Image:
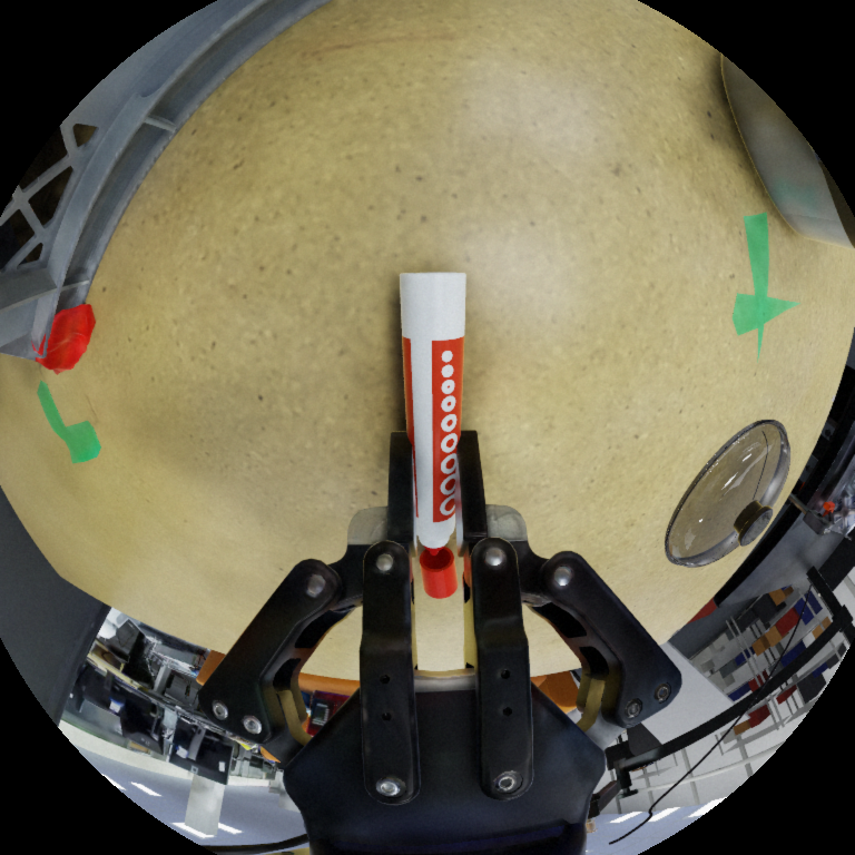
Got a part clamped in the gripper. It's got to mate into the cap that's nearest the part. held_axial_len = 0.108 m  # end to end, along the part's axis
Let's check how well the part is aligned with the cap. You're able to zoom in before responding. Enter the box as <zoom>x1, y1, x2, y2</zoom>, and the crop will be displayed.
<zoom>350, 460, 500, 610</zoom>
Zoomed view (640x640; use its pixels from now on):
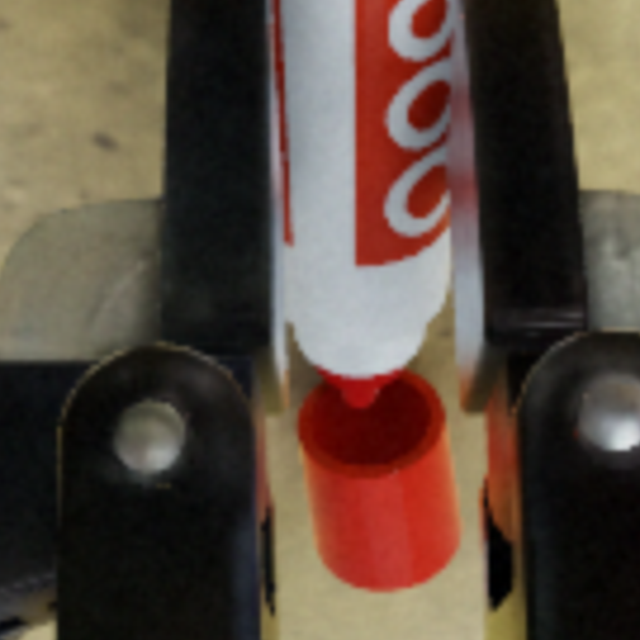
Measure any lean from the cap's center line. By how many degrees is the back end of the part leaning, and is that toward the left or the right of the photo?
6°, toward the right.
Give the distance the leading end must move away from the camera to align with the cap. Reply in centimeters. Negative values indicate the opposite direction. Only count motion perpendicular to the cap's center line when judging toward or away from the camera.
0.70
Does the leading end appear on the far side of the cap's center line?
no
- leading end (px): [359, 395]
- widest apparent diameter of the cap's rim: 121 px
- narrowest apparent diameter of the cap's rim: 91 px
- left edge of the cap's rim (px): [310, 427]
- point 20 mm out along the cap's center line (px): [351, 298]
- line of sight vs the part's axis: 40 degrees
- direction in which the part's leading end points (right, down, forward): [0.01, 0.89, 0.47]
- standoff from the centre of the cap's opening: 1.28 cm
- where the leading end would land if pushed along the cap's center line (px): [371, 469]
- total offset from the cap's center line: 0.70 cm
